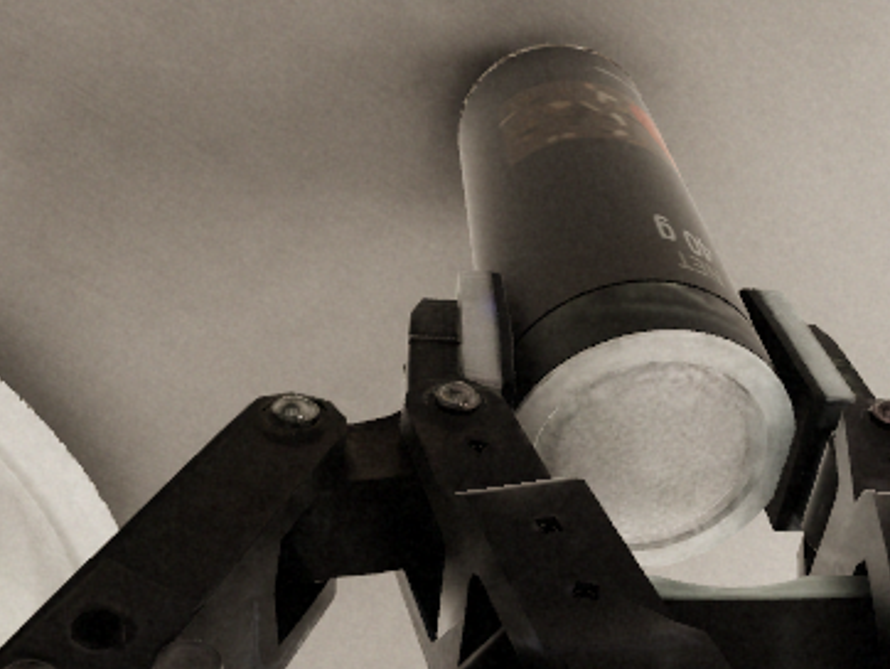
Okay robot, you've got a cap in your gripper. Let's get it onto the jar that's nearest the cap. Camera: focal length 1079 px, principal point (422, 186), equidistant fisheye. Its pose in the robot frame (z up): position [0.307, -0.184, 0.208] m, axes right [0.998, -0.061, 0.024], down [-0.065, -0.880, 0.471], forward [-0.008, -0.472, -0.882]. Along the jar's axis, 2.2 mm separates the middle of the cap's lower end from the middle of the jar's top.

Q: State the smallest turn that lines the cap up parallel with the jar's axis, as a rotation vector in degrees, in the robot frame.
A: [4, 0, 0]
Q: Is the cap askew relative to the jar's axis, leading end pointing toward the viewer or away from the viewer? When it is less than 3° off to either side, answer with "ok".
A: away
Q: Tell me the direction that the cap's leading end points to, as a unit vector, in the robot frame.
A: [0.01, -0.07, -1.00]
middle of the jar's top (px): (631, 396)
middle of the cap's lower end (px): (633, 406)
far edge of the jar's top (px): (657, 490)
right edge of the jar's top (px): (766, 355)
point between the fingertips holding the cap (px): (608, 330)
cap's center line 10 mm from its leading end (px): (646, 449)
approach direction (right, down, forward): [-0.02, -0.47, 0.88]
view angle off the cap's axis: 38°
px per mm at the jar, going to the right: 7.0
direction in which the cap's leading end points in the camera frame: [-0.01, -0.41, 0.91]
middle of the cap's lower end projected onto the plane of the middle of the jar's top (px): (630, 396)
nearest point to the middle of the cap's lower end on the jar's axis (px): (633, 406)
